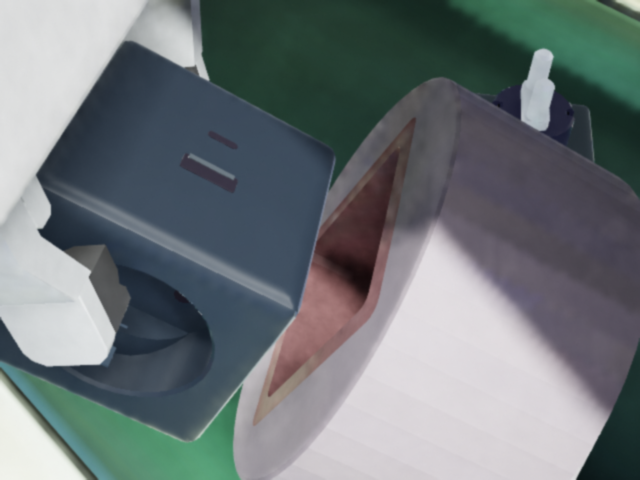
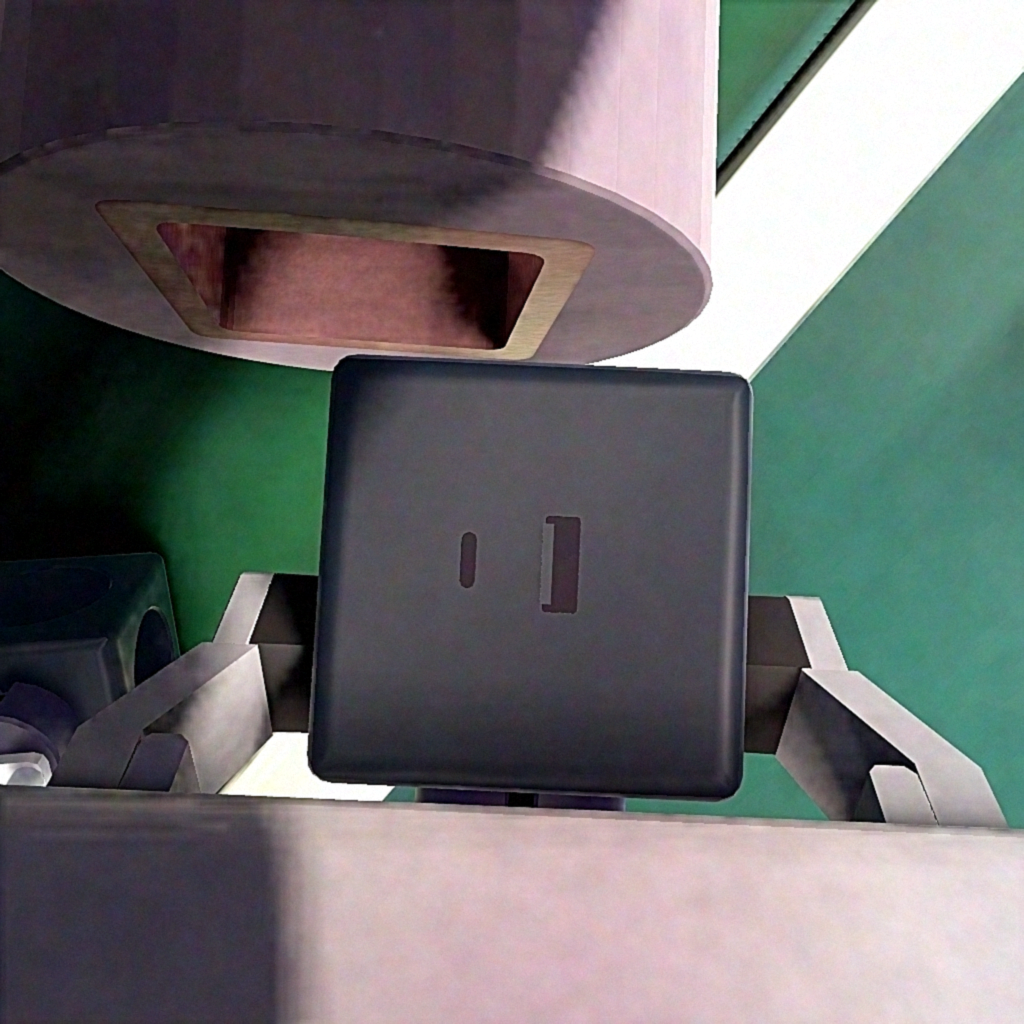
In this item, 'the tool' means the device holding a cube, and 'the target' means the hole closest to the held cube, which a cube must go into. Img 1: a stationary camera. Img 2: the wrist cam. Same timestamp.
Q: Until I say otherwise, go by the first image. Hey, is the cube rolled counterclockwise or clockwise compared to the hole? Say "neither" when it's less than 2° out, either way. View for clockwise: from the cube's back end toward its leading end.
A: Counterclockwise
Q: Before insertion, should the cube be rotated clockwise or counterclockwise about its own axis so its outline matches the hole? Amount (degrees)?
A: Clockwise, 8°
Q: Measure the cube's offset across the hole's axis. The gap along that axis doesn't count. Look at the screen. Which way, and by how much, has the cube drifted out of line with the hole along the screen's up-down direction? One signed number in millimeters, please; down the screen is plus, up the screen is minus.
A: +13.1 mm
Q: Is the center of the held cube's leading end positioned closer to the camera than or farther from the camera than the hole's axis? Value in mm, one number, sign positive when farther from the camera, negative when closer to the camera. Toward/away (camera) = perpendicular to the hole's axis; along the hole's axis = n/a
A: -31.6
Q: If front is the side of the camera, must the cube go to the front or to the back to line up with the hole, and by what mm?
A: To the back, 31.6 mm.
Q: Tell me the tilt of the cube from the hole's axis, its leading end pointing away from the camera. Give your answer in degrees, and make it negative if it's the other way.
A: -1
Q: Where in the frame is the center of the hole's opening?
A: [333, 272]
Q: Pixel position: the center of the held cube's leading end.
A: [271, 298]
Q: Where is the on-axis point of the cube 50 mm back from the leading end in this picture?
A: [75, 202]
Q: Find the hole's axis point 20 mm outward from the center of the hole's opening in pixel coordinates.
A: [270, 240]
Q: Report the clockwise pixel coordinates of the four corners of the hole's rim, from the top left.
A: [402, 141], [366, 303], [265, 401], [309, 249]
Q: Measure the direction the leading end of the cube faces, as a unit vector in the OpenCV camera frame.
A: [0.87, 0.45, 0.21]
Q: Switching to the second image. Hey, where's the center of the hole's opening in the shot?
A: [360, 297]
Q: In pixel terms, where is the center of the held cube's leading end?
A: [538, 396]
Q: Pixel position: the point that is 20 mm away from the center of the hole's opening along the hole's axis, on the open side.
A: [354, 409]
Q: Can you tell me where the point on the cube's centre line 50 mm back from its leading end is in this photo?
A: [524, 708]
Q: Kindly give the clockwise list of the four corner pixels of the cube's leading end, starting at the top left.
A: [339, 344], [748, 364], [677, 432], [392, 418]
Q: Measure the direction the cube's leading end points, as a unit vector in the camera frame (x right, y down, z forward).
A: [0.05, -1.00, 0.08]
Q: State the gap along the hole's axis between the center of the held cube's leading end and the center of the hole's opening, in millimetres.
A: 19.0 mm
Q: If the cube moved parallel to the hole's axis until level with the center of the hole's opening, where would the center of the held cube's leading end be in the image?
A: [543, 282]
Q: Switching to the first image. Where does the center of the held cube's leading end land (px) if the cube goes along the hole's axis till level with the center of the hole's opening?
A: [340, 332]
